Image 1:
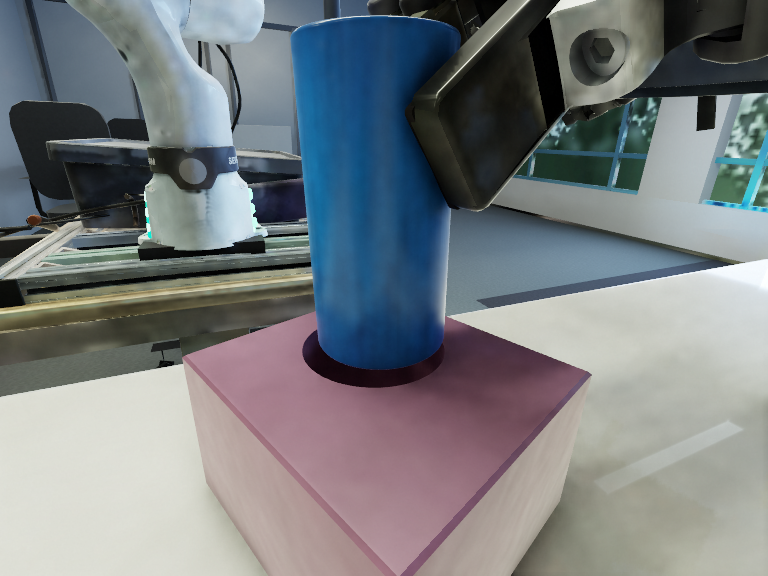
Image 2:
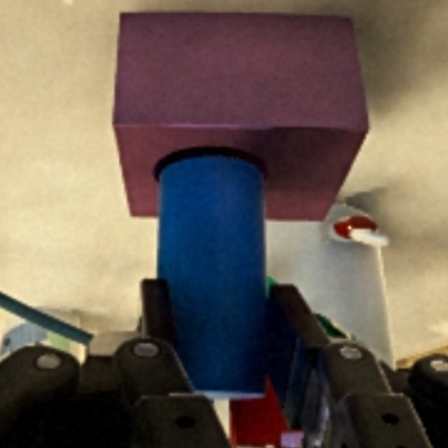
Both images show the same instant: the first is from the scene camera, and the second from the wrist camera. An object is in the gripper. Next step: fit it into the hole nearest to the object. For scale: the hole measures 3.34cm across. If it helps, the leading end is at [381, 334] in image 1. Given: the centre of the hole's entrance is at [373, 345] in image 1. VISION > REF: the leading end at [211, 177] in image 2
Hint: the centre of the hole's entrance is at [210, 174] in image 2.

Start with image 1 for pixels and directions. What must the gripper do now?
Swing the object's tail end 2.3 deg away from the camera, pivoting on its leading end. Shift the object 1.7 mm left and 1.4 mm toward the camera. Then slide it straight in.

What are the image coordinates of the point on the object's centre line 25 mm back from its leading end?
[379, 232]

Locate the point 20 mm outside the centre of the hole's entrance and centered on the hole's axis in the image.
[374, 265]

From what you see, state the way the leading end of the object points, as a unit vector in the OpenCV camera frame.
[0.01, 0.92, 0.40]

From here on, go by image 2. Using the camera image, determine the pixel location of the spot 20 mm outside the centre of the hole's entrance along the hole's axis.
[210, 239]

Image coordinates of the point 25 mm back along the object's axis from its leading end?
[211, 262]

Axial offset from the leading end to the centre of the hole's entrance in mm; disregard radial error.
2.1 mm

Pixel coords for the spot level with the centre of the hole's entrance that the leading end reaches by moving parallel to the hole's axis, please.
[211, 170]

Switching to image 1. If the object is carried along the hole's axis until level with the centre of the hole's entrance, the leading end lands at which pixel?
[380, 342]
